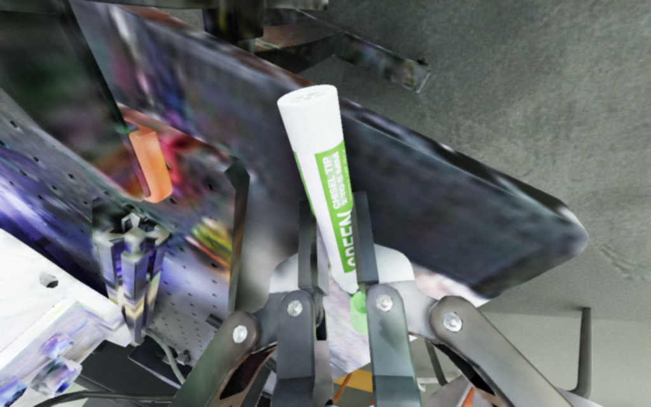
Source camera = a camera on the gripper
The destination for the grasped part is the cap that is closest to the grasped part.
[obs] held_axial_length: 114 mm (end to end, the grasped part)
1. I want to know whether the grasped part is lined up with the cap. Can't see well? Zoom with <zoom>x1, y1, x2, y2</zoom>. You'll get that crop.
<zoom>300, 250, 400, 350</zoom>
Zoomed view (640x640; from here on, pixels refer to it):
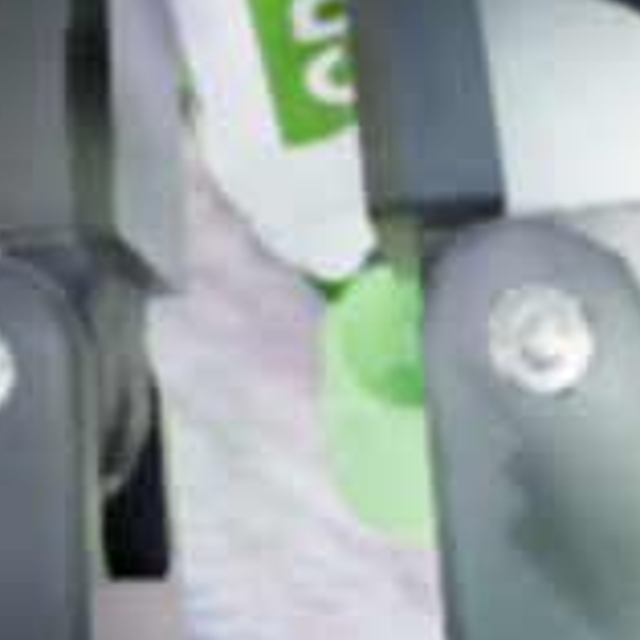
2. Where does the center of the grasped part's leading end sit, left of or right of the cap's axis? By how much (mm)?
left, 6.7 mm
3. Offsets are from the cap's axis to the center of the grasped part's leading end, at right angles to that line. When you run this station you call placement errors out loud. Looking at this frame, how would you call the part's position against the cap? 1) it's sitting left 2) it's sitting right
1
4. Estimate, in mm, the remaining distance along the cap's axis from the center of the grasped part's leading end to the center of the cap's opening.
10.0 mm
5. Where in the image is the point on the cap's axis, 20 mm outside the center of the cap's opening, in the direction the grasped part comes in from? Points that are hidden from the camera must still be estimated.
(404, 219)
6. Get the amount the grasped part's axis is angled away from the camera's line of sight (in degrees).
30°
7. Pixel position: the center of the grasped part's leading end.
(334, 280)
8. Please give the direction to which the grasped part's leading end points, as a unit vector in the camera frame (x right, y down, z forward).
[0.20, 0.76, 0.61]
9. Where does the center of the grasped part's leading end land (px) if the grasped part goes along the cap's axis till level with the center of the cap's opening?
(339, 338)
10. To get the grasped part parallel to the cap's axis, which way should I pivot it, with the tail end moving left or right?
right
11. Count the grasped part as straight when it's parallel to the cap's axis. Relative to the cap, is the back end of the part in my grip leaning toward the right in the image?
No
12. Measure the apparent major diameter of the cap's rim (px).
141 px
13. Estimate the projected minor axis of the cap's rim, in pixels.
129 px
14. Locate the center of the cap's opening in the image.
(409, 340)
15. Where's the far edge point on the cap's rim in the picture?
(403, 277)
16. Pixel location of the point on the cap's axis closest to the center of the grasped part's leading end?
(407, 282)
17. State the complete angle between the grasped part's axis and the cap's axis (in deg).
5°
